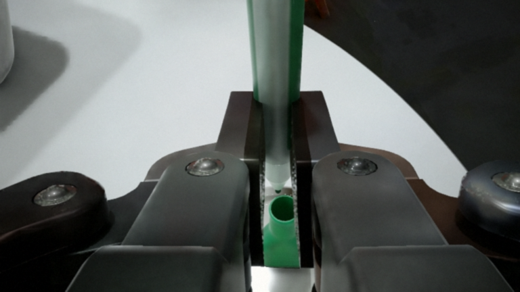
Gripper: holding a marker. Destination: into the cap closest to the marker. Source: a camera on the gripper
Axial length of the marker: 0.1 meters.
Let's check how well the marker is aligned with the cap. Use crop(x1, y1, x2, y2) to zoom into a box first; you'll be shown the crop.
crop(220, 140, 340, 260)
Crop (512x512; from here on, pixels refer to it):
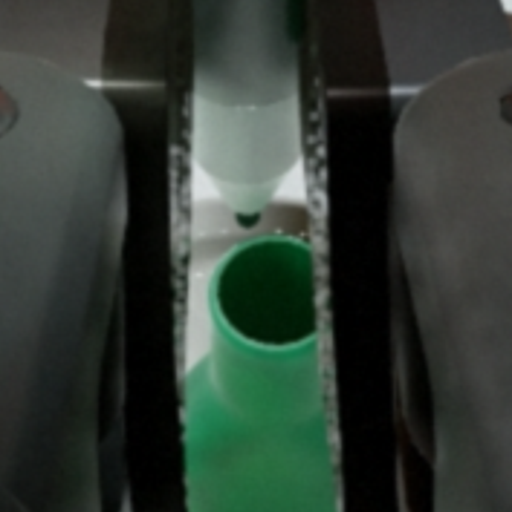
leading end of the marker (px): [247, 230]
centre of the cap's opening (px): [275, 291]
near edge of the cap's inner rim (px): [275, 345]
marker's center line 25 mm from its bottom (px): [245, 38]
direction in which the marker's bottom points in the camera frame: [0.04, 0.57, 0.82]
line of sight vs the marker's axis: 28 degrees
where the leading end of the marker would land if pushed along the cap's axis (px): [248, 316]

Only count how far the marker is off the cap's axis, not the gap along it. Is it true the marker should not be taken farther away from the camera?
No
